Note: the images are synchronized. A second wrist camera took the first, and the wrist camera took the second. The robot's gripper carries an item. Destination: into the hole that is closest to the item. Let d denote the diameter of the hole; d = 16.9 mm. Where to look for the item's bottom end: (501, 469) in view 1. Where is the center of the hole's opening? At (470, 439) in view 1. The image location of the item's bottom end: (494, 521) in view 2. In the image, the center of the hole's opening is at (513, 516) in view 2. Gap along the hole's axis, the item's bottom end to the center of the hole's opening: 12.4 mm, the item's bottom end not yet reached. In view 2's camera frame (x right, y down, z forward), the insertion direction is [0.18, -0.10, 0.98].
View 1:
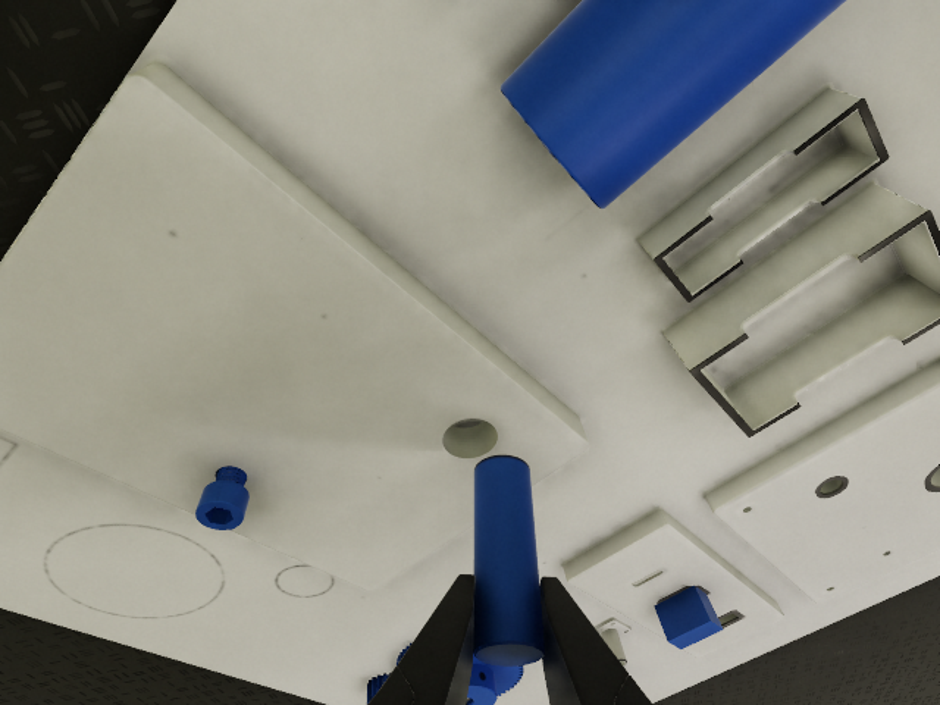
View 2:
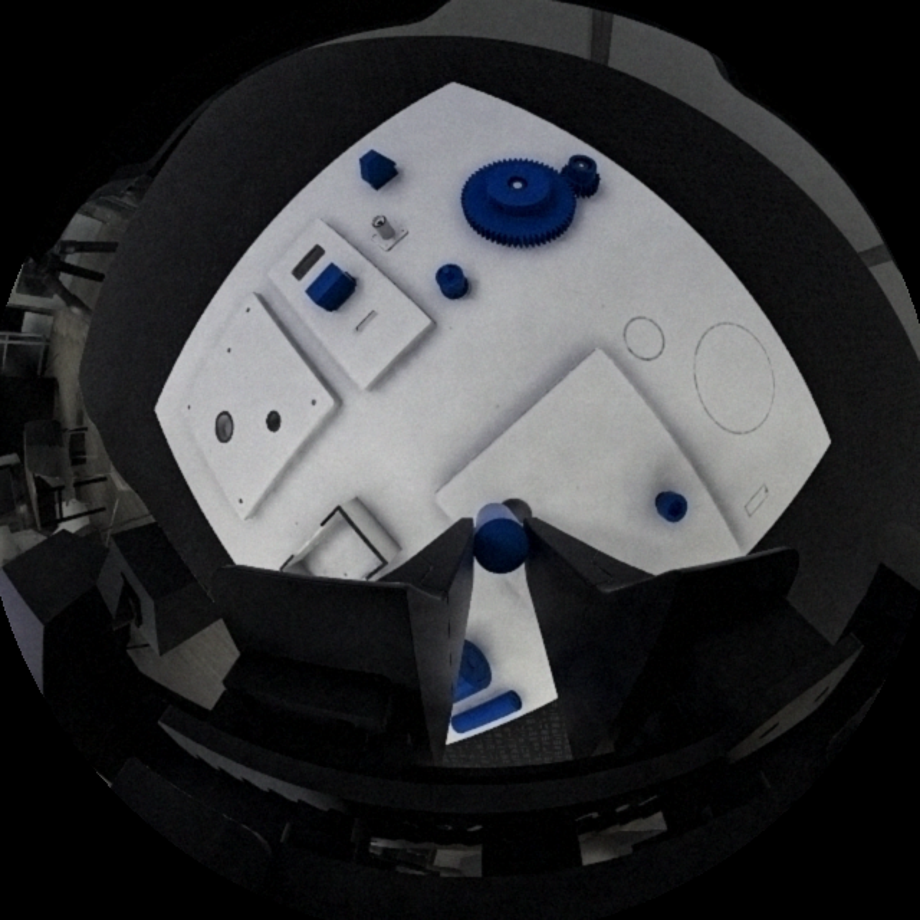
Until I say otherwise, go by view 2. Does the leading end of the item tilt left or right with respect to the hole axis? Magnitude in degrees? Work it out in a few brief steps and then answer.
Leading end at (494, 521)
30 mm back along its center line: (498, 534)
If it were straight, that would be at (488, 546)
The difference has a component of 8.0 px right
At about 2.95 px/mm, that's 8.0 / 2.95 = 2.7 mm
Its tail end leans asin(2.7 / 30) = 5° that way, so its leading end points left
Answer: left, 5°
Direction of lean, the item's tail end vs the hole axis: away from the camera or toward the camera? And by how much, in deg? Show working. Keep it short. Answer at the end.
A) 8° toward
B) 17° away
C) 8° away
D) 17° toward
If it were straight, the item would be seen about 17° from end-on
It's seen about 9° from end-on
Its tail end leans 17 - 9 = 8° toward the camera, so its leading end points away from the camera
Answer: A
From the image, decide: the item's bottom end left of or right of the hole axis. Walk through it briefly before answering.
Leading end at (494, 521), hole at (513, 516)
Gap along the axis ≈ 12.4 mm
Pushed straight in, it lands at (496, 514)
Its miss has a component of 17.2 px left
Scale that way ≈ 2.16 px/mm
Offset = 17.2 / 2.16 = 8.0 mm
Answer: left
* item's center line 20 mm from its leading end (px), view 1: (504, 534)
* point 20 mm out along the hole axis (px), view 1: (477, 491)
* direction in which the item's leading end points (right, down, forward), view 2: [0.07, 0.04, 1.00]
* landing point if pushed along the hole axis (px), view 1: (495, 439)
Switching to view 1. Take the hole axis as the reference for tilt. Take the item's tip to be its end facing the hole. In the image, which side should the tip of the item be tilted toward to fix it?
Left
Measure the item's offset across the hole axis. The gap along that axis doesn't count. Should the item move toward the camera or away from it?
toward
